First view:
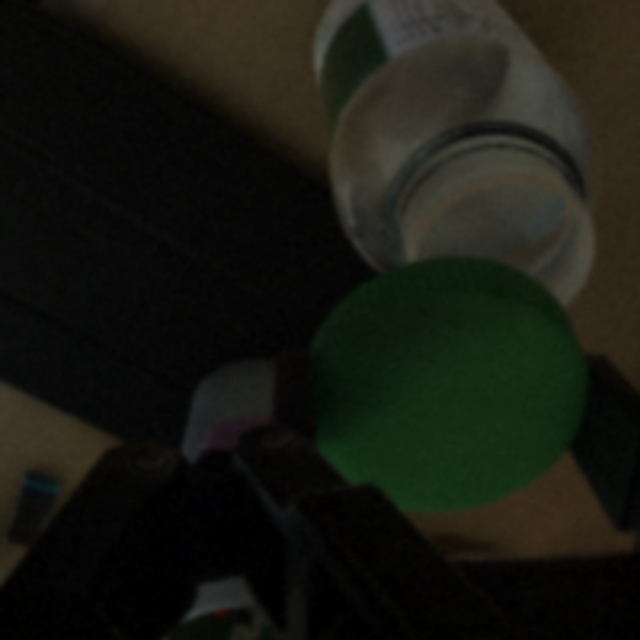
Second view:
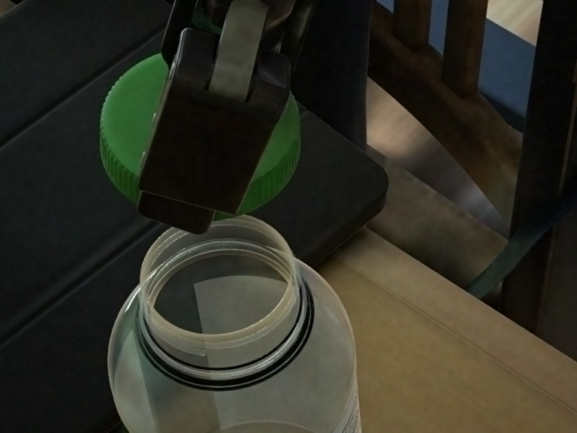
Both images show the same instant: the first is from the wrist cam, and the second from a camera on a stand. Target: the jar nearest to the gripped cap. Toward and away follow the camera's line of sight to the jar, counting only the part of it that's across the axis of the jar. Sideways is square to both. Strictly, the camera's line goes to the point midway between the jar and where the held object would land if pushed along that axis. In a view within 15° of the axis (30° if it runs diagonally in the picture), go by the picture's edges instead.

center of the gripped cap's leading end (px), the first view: (444,379)
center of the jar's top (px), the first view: (504,263)
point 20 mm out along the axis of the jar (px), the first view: (524,313)
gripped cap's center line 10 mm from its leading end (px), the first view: (451,409)
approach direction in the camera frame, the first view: [-0.02, -0.68, 0.73]
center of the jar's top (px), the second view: (217,273)
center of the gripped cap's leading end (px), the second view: (200,143)
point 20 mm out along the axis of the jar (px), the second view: (210,233)
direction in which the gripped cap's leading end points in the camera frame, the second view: [-0.03, 0.62, 0.78]
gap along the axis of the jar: 36.0 mm
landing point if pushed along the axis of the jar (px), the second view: (212,217)
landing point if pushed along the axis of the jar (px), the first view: (419,280)
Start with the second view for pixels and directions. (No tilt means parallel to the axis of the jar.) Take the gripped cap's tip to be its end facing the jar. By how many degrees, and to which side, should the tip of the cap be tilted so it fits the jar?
6° to the right
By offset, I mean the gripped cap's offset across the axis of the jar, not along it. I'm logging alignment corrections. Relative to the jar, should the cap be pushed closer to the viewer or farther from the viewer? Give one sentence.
It should be pushed closer to the viewer.
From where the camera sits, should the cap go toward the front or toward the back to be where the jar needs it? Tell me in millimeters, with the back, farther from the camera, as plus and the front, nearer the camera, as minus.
-21.6 mm
